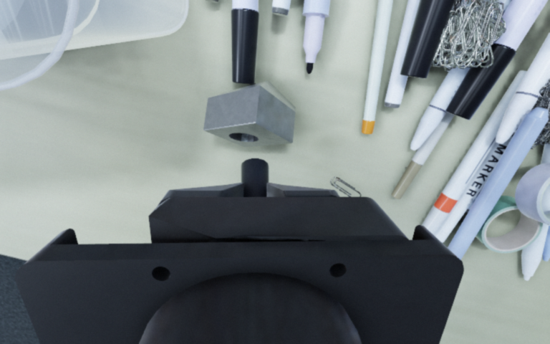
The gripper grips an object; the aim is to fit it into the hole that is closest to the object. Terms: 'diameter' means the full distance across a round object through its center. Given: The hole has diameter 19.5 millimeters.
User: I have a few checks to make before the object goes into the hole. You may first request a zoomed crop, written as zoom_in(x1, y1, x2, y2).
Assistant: zoom_in(200, 100, 300, 200)
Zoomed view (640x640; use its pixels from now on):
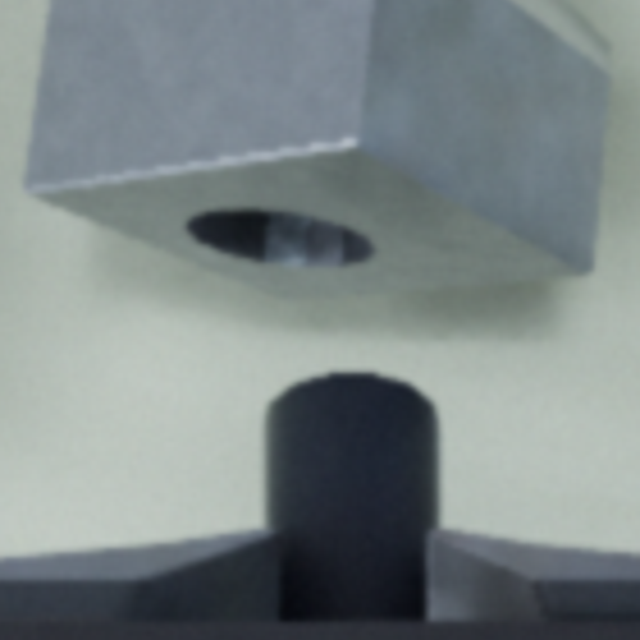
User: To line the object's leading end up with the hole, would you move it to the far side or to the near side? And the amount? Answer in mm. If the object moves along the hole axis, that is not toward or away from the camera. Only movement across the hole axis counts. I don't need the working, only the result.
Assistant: 4 mm to the near side
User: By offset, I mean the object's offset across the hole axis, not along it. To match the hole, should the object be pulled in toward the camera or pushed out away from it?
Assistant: Pulled in
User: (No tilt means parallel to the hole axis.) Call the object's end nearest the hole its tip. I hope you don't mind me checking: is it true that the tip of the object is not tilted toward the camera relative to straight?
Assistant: Yes
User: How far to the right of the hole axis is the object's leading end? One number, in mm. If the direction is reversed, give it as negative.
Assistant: 9
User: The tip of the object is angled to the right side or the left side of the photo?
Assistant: It is angled to the left side.
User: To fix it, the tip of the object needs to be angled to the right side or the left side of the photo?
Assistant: It needs to be angled to the right side.
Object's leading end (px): (351,422)
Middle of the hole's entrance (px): (280,239)
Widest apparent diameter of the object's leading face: 179 px
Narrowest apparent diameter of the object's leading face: 99 px
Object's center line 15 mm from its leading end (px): (352,549)
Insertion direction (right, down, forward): [0.10, -0.98, 0.16]
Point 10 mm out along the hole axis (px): (269,335)
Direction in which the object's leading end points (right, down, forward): [-0.05, -0.84, 0.54]
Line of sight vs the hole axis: 74°
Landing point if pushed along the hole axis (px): (368,261)
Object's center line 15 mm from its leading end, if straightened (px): (335,567)
